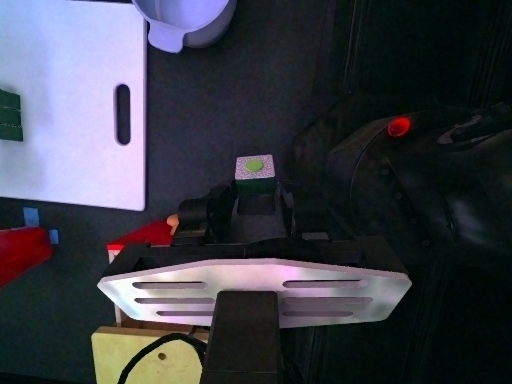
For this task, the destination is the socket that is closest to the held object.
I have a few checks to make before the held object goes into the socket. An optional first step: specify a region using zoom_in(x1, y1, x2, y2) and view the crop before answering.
zoom_in(190, 150, 290, 250)
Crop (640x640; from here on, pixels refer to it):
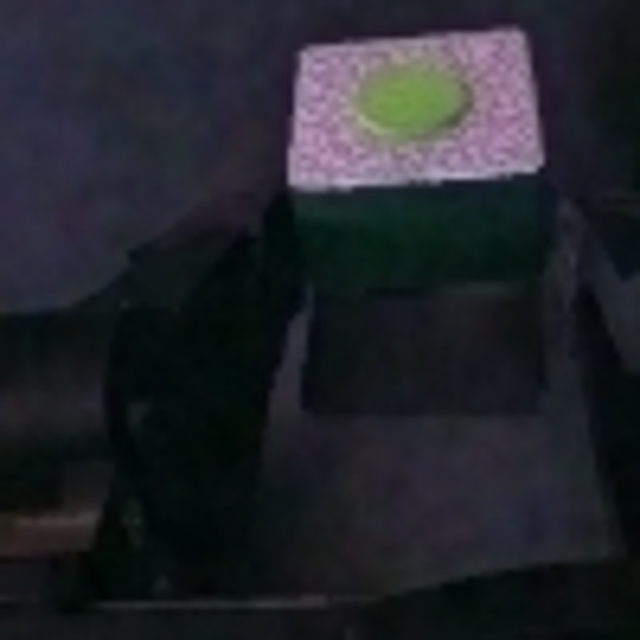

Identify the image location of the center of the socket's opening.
(426, 324)

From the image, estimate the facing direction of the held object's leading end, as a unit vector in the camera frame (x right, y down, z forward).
[0.09, 0.73, 0.68]

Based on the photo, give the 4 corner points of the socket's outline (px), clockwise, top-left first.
(321, 244), (539, 244), (549, 417), (295, 415)

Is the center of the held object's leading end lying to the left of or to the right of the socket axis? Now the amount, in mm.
1 mm right

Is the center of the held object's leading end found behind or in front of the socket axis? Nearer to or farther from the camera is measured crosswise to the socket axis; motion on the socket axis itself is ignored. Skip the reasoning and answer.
Behind

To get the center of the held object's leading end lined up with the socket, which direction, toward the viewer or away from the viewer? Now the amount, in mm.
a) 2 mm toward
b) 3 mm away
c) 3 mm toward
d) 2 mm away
c

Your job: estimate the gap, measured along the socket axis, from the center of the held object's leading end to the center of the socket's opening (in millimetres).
23

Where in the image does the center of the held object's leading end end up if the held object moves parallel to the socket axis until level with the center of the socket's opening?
(429, 310)

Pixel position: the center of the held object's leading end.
(426, 209)

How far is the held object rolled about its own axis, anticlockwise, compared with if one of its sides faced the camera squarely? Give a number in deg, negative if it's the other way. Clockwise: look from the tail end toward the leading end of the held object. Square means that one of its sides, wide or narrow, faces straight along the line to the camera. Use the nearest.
-3

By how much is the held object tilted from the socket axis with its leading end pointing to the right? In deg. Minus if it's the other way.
3

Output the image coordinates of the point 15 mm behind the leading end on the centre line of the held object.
(418, 136)

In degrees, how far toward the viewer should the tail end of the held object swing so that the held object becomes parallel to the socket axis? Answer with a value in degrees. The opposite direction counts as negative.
0
